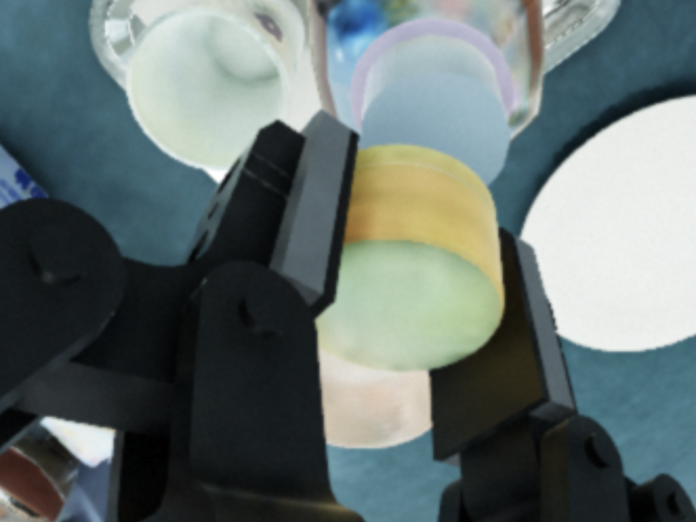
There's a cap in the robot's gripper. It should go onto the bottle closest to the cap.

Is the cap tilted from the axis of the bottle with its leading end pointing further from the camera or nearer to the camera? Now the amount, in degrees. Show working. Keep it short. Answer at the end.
If it were straight, the cap would be seen about 36° from end-on
It's seen about 42° from end-on
Its tail end leans 42 - 36 = 6° further from the camera, so its leading end points nearer to the camera
Final answer: 6 degrees nearer
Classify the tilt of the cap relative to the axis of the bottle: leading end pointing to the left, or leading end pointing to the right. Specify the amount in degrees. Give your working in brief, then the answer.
Leading end at (400, 221)
20 mm back along its center line: (394, 313)
If it were straight, that would be at (397, 303)
The difference has a component of 4.2 px to the left
At about 7.05 px/mm, that's 4.2 / 7.05 = 0.6 mm
Its tail end leans asin(0.6 / 20) = 2° that way, so its leading end points to the right
Final answer: 2 degrees right
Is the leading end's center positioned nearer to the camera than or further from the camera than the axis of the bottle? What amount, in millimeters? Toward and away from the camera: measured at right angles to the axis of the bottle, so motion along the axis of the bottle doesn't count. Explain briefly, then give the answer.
Leading end at (400, 221), bottle at (435, 142)
Gap along the axis ≈ 10.3 mm
Pushed straight on, it lands at (401, 188)
Its miss has a component of 45.5 px further from the camera
Scale that way ≈ 4.79 px/mm
Offset = 45.5 / 4.79 = 9.5 mm
Final answer: 9.5 mm further
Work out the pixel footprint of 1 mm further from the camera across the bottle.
5.0
